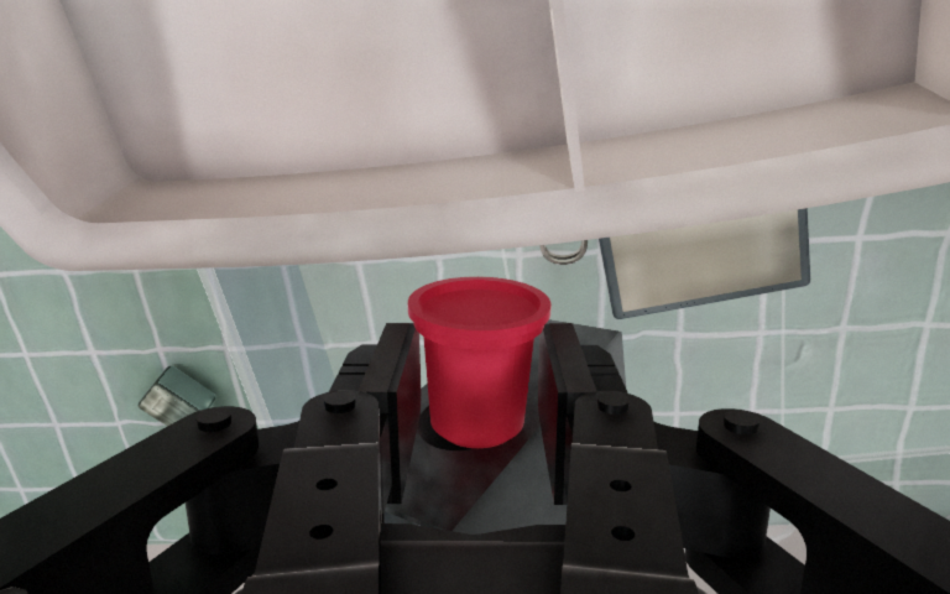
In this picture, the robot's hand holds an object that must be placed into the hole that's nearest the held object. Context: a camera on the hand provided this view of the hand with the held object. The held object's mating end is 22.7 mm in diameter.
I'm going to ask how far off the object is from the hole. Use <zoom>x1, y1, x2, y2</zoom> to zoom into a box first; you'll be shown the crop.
<zoom>280, 270, 580, 570</zoom>
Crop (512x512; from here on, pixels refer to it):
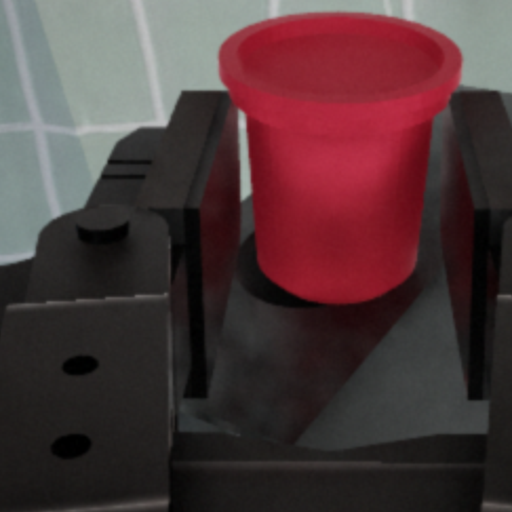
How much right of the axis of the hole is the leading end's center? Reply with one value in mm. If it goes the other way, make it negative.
1.6
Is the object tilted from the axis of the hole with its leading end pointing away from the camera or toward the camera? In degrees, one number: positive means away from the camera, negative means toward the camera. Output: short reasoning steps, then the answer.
If it were straight, the object would be seen about 54° from end-on
It's seen about 58° from end-on
Its back end leans 58 - 54 = 4° away from the camera, so its leading end points toward the camera
Answer: -4
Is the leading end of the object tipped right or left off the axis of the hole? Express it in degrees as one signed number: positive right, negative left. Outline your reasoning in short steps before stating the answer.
Leading end at (336, 268)
30 mm back along its center line: (340, 55)
If it were straight, that would be at (297, 67)
The difference has a component of 44.6 px right
At about 8.26 px/mm, that's 44.6 / 8.26 = 5.4 mm
Its back end leans asin(5.4 / 30) = 10° that way, so its leading end points left
Answer: -10
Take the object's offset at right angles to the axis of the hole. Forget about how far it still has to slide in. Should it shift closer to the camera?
No
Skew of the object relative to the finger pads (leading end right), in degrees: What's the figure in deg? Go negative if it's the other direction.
-1
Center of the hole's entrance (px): (320, 251)
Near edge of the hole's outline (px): (331, 305)
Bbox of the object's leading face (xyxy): [261, 229, 411, 311]
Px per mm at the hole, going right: 7.3
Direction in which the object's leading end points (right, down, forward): [-0.01, 0.93, 0.37]
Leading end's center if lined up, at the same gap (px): (318, 239)
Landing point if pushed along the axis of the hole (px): (338, 280)
